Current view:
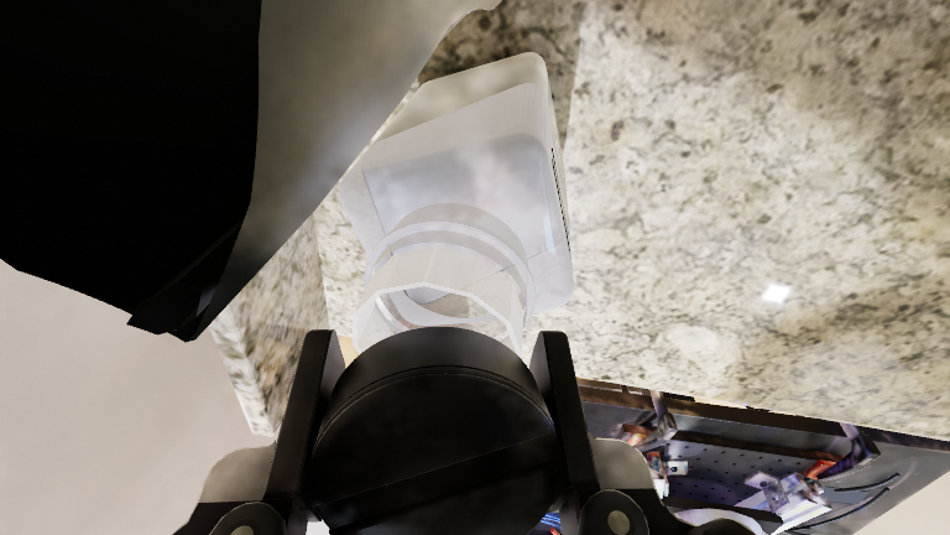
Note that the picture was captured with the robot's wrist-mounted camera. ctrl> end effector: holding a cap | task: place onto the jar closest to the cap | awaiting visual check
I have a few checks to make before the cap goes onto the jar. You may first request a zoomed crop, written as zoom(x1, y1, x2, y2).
zoom(230, 205, 560, 535)
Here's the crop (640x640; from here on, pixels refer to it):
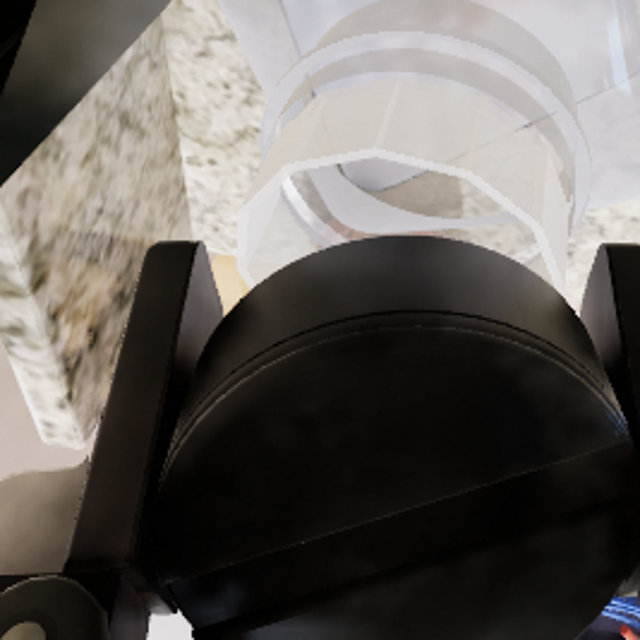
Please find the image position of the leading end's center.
(401, 413)
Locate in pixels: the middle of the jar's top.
(396, 278)
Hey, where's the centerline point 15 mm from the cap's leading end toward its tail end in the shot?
(404, 504)
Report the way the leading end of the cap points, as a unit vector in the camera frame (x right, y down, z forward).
[-0.11, -0.35, 0.93]
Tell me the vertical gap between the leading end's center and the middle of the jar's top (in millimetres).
16
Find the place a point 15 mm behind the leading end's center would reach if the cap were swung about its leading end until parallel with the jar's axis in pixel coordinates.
(375, 529)
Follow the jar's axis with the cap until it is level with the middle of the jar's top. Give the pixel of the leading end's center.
(423, 313)
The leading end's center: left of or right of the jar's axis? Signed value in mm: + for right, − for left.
+5
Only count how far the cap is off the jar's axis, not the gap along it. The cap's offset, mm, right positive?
5 mm
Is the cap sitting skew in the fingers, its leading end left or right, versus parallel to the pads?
left
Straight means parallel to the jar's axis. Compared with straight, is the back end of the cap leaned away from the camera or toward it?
Toward the camera
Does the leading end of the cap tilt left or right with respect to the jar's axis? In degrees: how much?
10° left
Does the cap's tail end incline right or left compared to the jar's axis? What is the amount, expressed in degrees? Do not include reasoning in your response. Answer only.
10° right
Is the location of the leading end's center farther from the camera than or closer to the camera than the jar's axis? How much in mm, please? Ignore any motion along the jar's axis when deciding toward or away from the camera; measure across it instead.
6 mm farther
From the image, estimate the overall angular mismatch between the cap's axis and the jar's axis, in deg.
22
